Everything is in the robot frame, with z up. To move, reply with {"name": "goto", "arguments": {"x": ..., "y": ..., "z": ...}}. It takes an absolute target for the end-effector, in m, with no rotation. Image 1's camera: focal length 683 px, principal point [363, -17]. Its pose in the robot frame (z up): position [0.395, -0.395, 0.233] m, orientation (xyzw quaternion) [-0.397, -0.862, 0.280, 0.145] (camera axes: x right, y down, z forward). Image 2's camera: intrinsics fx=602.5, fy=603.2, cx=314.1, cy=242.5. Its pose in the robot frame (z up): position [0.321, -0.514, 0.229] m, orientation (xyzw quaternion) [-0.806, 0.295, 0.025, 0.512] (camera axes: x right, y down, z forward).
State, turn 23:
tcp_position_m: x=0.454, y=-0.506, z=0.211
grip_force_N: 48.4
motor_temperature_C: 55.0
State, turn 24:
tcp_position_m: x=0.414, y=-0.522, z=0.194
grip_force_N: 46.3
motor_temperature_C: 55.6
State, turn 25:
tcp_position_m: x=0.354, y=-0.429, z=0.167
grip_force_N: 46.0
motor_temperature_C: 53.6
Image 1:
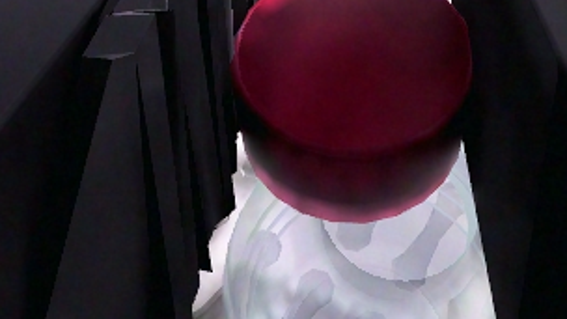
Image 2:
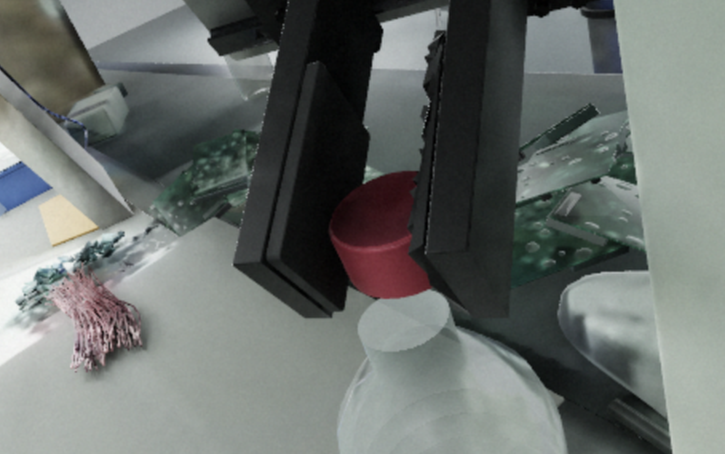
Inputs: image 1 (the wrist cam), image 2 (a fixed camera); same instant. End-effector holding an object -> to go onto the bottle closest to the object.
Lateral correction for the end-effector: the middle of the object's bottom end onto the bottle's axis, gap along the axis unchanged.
{"name": "goto", "arguments": {"x": 0.351, "y": -0.423, "z": 0.167}}

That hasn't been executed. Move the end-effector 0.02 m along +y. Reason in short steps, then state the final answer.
Now at x=0.354, y=-0.429, z=0.167
Move by x=0.000, y=0.020, z=0.000
x: 0.354 + 0.000 = 0.354
y: -0.429 + 0.020 = -0.409
z: 0.167 + 0.000 = 0.167
So: {"name": "goto", "arguments": {"x": 0.354, "y": -0.409, "z": 0.167}}
